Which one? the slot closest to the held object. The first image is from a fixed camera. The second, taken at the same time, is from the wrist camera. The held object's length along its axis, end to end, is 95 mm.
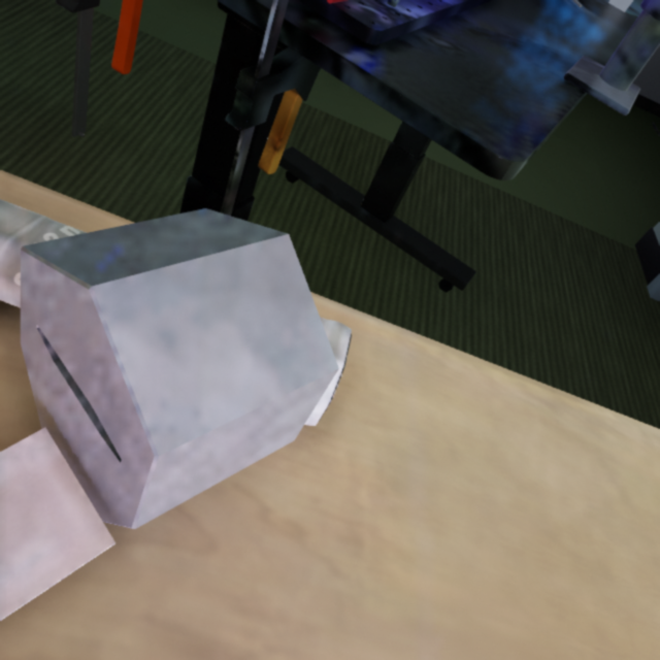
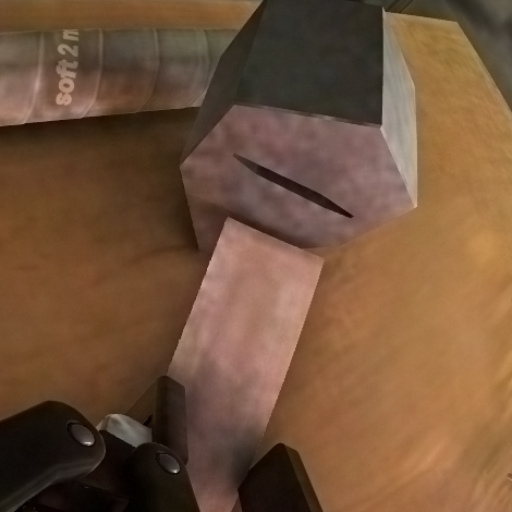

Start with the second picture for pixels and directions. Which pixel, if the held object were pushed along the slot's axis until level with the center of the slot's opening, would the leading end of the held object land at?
(279, 231)
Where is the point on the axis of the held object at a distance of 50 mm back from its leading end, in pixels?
(222, 391)
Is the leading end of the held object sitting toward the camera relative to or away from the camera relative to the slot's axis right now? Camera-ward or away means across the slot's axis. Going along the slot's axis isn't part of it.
away
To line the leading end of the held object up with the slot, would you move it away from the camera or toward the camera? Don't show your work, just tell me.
toward
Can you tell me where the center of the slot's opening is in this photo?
(296, 188)
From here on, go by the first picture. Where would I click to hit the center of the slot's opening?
(76, 390)
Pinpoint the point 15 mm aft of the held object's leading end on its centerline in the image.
(17, 520)
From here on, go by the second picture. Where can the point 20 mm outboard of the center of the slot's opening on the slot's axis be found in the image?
(283, 254)
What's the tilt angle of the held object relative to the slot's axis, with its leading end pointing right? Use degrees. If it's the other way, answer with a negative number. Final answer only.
7
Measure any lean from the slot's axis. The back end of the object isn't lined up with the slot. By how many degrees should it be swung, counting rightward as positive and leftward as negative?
+7°
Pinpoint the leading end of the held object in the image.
(277, 238)
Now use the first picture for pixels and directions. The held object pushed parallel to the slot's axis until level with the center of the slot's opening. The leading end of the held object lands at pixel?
(89, 478)
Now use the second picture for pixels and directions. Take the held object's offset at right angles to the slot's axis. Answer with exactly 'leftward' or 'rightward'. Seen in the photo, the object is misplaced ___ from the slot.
leftward
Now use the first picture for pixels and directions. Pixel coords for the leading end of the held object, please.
(79, 482)
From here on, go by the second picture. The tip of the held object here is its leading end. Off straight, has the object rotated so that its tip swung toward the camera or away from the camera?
Toward the camera
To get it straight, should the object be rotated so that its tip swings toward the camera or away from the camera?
Away from the camera
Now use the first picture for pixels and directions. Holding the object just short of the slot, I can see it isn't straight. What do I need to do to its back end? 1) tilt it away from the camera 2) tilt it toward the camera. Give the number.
2
